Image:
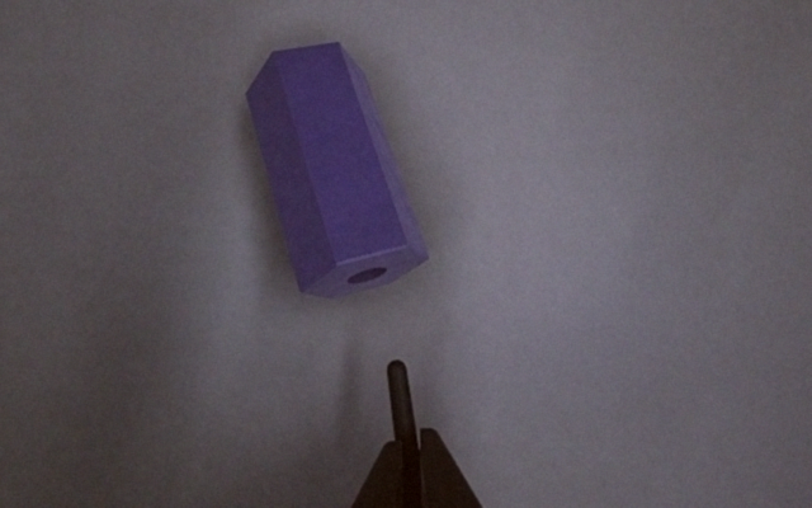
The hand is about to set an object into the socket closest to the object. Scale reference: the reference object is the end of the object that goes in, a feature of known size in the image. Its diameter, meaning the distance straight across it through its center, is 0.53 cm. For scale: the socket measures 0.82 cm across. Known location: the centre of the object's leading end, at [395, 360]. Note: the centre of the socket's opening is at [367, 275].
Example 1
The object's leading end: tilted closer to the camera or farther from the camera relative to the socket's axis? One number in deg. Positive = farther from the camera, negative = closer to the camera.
-22
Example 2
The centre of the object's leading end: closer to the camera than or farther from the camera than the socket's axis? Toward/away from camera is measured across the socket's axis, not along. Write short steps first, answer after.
Leading end at [395, 360], socket at [367, 275]
Gap along the axis ≈ 16.7 mm
Pushed straight in, it lands at [371, 284]
Its miss has a component of 9.2 px farther from the camera
Scale that way ≈ 1.22 px/mm
Offset = 9.2 / 1.22 = 7.5 mm
So: Farther
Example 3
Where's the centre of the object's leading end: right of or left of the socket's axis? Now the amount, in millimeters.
Right, 0.3 mm
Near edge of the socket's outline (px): [365, 270]
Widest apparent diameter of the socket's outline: 42 px
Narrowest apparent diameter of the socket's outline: 11 px
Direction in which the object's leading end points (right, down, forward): [-0.13, -0.99, -0.09]
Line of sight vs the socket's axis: 75 deg
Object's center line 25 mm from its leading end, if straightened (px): [435, 487]
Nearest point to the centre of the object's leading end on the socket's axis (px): [392, 357]
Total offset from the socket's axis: 7.6 mm
